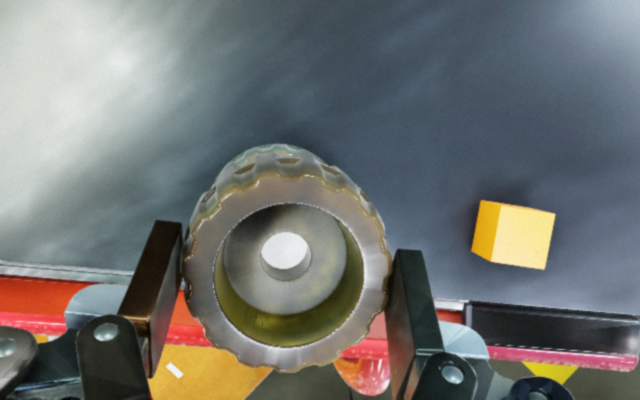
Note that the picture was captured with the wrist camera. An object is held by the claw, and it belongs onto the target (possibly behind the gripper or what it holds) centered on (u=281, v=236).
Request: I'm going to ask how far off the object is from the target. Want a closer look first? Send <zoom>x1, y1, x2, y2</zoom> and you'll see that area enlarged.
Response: <zoom>220, 90, 500, 370</zoom>
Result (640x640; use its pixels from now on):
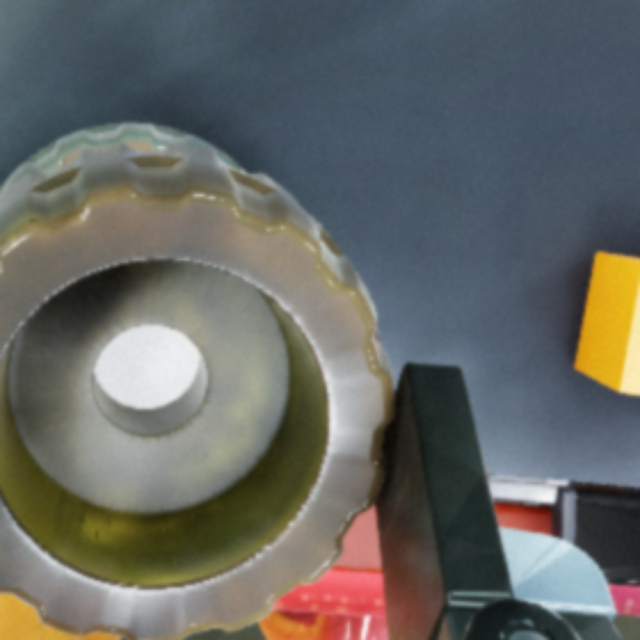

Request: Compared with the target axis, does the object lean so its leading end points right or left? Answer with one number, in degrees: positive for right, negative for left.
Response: 0.2

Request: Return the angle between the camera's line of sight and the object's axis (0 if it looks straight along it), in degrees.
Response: 15.9

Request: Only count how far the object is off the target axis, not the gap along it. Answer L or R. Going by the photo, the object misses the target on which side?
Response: R

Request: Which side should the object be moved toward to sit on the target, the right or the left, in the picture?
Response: left

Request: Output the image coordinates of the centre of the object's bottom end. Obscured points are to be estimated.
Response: (145, 355)

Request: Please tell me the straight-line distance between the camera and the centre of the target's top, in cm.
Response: 18.9 cm

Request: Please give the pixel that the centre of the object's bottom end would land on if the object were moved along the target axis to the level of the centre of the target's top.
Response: (144, 351)

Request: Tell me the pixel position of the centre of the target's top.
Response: (140, 335)

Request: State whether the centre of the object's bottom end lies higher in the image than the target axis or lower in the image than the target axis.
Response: lower

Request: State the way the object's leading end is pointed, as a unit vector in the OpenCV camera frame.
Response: [-0.11, -0.19, 0.97]

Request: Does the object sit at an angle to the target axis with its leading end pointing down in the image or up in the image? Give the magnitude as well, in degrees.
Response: 4.5° up
